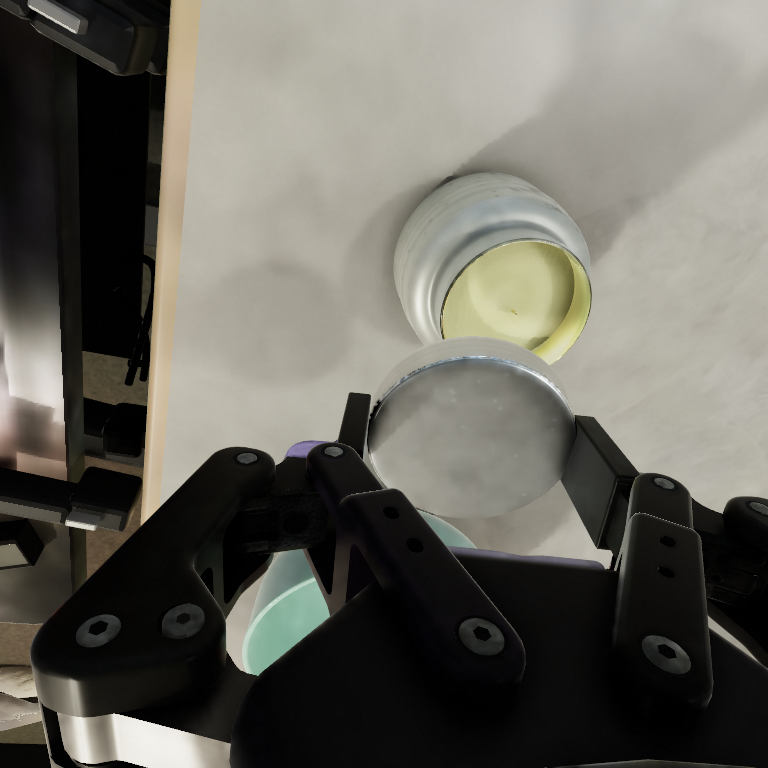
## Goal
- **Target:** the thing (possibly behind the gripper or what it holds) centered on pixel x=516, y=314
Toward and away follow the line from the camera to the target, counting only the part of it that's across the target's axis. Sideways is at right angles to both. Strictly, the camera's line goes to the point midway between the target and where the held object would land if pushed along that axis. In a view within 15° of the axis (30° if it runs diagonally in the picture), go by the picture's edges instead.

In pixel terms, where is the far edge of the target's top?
(543, 370)
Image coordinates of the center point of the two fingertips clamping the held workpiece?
(468, 425)
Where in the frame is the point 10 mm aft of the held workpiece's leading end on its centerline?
(469, 441)
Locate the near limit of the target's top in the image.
(485, 250)
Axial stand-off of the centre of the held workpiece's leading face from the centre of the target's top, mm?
43.1 mm
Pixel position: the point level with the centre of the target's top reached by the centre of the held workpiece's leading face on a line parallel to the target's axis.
(441, 356)
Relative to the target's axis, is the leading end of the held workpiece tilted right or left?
Right
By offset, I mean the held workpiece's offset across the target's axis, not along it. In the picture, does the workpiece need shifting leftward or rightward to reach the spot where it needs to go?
It needs shifting rightward.
